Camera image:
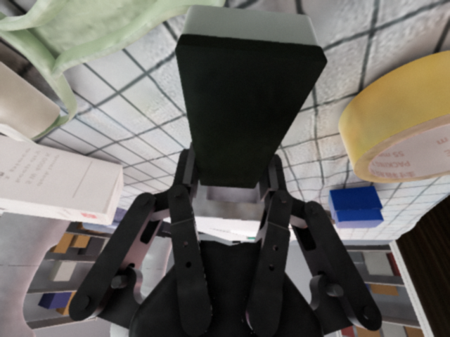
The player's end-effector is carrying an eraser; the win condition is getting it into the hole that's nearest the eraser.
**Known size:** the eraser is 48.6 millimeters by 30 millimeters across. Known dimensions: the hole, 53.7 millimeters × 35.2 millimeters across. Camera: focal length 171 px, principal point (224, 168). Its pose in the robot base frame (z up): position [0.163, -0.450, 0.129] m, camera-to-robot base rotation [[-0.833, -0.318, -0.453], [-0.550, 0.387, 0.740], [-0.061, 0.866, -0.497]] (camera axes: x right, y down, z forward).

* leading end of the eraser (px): (227, 172)
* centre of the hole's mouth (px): (235, 184)
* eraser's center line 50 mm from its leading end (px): (233, 138)
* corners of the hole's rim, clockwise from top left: (209, 166), (262, 170), (264, 204), (205, 199)
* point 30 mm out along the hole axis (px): (240, 168)
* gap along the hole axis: 0.0108 m
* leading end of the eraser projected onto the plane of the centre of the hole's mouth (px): (227, 177)
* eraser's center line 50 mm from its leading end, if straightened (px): (233, 136)
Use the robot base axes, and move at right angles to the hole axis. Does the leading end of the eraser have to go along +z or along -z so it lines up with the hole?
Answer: +z
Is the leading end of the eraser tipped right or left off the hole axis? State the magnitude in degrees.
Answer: 0°
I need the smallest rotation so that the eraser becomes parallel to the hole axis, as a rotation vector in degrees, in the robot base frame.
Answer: [2, 1, 0]
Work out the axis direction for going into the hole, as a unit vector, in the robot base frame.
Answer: [-0.50, 0.87, 0.00]
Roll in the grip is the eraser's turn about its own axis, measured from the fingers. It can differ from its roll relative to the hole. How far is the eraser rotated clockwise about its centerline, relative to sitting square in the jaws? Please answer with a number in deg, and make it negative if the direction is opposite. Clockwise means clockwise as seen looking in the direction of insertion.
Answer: 0
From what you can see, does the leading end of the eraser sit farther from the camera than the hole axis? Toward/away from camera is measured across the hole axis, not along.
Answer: yes
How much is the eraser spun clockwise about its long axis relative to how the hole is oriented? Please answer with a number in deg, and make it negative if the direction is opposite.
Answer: -1
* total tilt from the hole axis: 2°
